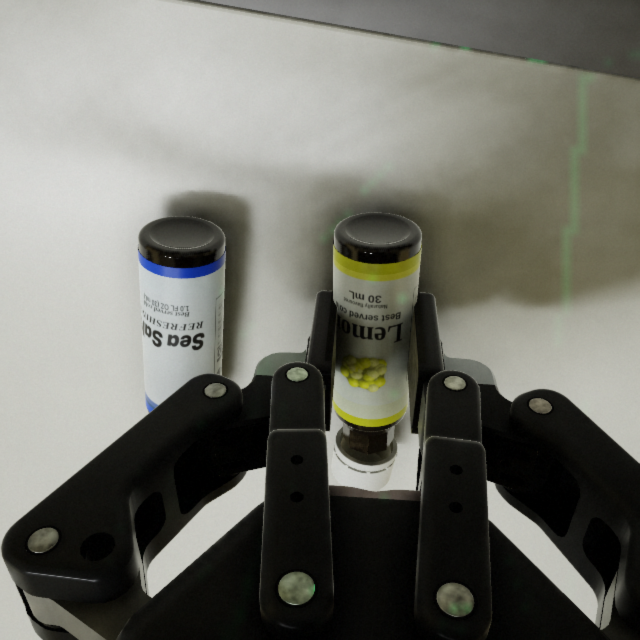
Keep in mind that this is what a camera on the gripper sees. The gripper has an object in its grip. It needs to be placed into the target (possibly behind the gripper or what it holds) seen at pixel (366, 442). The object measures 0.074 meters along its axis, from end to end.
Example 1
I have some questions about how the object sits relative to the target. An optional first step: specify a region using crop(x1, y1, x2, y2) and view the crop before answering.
crop(280, 300, 470, 490)
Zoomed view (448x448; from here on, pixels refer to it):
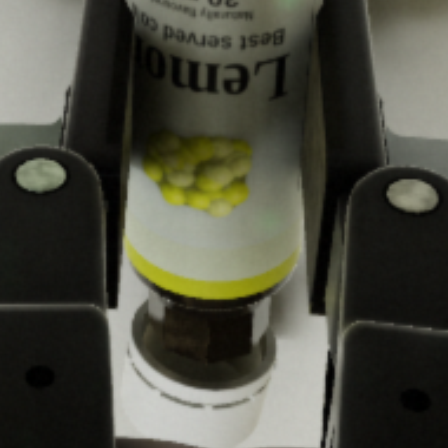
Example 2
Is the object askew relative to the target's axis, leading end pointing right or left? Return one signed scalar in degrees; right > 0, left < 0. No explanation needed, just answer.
+6.5
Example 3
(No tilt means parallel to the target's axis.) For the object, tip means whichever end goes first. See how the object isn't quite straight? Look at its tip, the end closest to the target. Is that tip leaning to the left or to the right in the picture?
Right
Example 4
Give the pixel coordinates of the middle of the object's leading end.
(208, 321)
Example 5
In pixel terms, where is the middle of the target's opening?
(204, 335)
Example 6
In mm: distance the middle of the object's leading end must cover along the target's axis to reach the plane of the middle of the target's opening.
2.4 mm
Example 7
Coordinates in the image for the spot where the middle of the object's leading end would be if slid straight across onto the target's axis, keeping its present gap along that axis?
(206, 323)
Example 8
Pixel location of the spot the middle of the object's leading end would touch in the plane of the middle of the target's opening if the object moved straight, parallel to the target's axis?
(205, 333)
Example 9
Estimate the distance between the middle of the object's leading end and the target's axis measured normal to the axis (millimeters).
0.5 mm
